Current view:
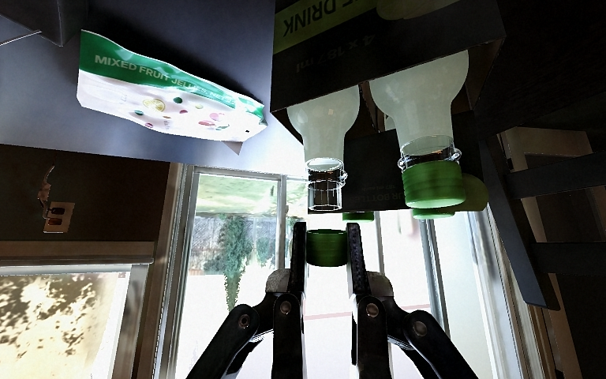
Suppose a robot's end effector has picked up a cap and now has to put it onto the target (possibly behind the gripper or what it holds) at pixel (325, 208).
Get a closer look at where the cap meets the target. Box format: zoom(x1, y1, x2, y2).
zoom(290, 190, 390, 290)
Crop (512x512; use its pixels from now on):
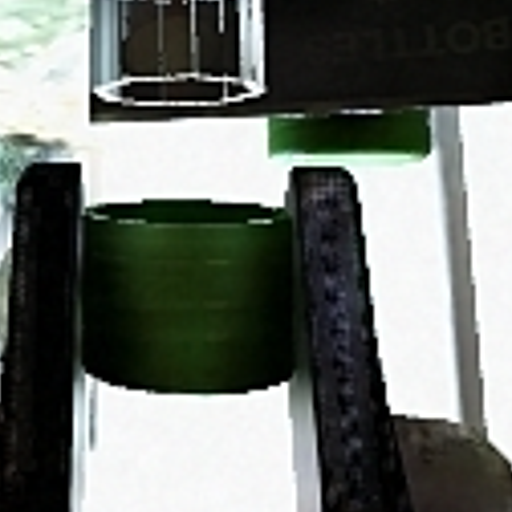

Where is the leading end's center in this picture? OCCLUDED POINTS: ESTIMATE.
(186, 210)

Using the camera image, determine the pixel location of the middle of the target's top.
(178, 91)

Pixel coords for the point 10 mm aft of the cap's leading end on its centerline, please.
(187, 300)

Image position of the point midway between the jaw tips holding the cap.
(184, 199)

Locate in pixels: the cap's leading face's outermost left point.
(74, 209)

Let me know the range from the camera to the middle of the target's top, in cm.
13.5 cm

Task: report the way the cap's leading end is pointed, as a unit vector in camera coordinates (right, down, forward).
[0.00, -1.00, 0.06]

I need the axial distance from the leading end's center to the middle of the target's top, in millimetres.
13.6

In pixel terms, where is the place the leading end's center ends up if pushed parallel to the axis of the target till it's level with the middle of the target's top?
(183, 92)

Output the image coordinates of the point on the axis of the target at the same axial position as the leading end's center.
(181, 210)

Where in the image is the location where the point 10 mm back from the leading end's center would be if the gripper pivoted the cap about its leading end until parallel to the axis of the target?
(189, 301)

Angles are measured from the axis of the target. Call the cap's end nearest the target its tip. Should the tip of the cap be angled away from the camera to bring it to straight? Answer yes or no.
yes

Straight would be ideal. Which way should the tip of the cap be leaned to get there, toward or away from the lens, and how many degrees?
Away from the lens, 11°

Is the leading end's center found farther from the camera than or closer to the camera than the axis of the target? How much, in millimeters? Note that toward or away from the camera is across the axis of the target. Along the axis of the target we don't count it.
Unclear from this view: probably between 9.0 mm closer and 3.0 mm farther. A closer look or another angle would help.

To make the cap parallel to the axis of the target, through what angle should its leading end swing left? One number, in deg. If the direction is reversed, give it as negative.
1
